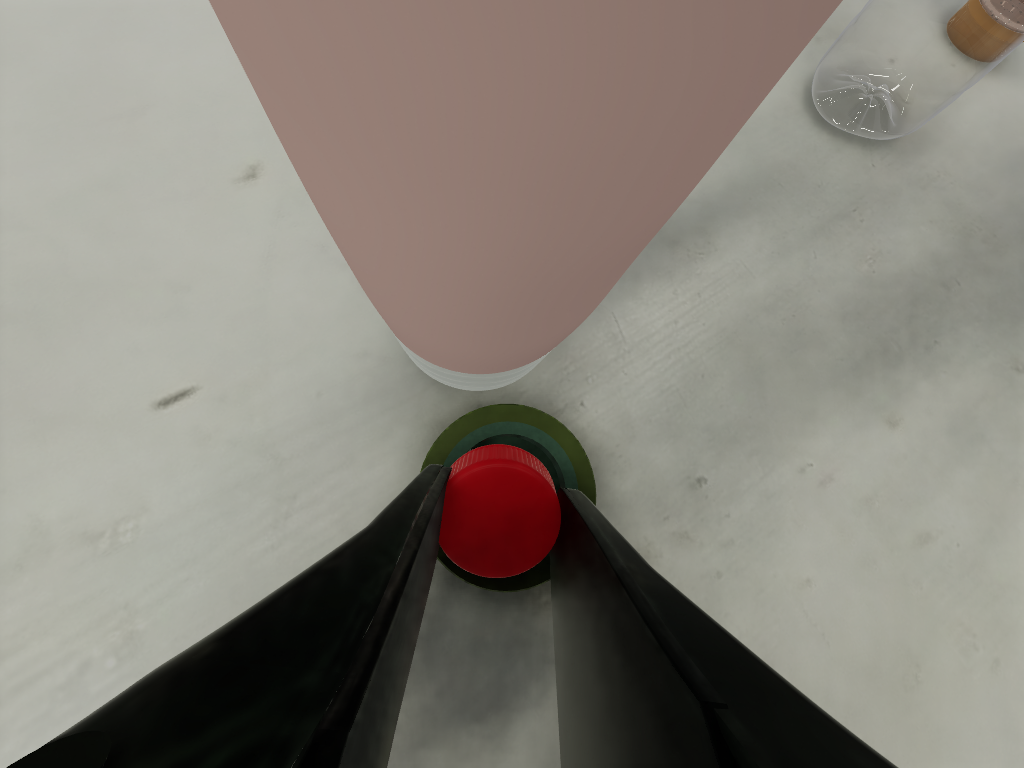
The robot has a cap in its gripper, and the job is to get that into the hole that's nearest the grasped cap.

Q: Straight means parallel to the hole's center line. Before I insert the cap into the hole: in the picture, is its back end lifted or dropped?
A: Dropped
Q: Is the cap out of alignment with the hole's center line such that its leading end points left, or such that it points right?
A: right
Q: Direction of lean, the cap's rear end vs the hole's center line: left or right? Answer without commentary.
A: left
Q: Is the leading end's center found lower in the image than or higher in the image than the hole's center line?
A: lower
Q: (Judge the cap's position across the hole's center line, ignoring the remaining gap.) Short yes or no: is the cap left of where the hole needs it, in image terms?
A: Yes
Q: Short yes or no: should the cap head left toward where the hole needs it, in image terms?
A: No
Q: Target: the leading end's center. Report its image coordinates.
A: (497, 500)
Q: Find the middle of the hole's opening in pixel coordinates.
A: (509, 492)
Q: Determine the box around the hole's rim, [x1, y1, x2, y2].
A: [450, 433, 565, 555]
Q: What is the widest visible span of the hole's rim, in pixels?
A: 121
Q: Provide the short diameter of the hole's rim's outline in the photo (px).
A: 115
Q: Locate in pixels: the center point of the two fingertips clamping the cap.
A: (503, 474)
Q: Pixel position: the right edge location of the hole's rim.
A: (565, 492)
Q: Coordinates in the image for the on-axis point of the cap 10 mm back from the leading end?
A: (497, 519)
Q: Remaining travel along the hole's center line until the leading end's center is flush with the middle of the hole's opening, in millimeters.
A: Unclear from nearly end-on: probably 2 to 15 mm. A side view would settle it.
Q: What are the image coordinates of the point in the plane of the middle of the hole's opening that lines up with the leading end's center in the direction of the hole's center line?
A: (495, 498)
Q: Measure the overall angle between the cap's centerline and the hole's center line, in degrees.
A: 24
